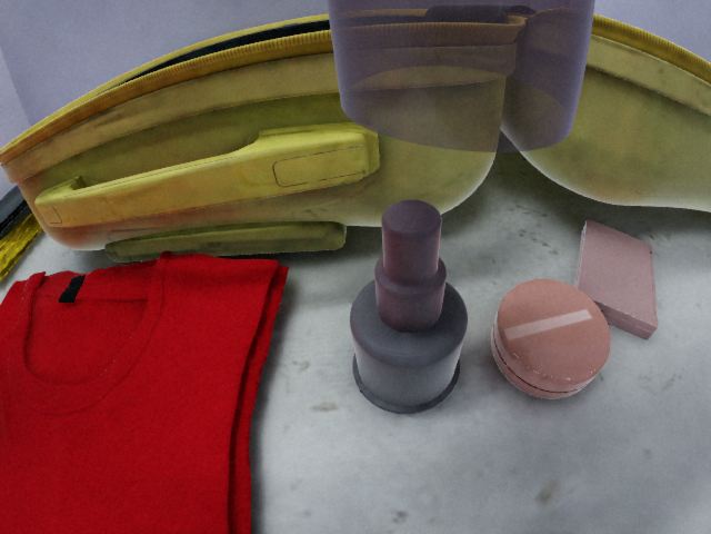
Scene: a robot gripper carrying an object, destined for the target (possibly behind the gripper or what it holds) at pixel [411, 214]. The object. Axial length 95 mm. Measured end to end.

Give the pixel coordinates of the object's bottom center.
(457, 95)
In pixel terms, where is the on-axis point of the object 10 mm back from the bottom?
(459, 51)
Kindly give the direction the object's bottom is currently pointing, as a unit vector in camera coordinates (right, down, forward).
[0.10, 0.65, 0.75]
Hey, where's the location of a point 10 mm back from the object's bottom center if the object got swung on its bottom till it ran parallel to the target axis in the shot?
(458, 51)
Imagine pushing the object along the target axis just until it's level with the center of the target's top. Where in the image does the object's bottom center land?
(450, 212)
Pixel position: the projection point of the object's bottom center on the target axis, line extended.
(410, 96)
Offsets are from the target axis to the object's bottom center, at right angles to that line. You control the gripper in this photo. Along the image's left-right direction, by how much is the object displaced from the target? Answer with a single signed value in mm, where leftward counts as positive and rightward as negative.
-10.1 mm
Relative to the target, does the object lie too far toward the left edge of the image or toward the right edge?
It lies too far toward the right edge.
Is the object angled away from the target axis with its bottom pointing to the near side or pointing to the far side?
far side
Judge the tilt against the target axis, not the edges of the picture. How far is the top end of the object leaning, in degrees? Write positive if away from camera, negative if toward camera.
-4°
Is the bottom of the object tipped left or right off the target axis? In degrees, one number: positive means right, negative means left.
-1
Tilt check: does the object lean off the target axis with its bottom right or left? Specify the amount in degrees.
1° left
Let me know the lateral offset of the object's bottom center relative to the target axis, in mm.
10.3
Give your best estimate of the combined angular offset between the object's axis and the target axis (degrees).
5
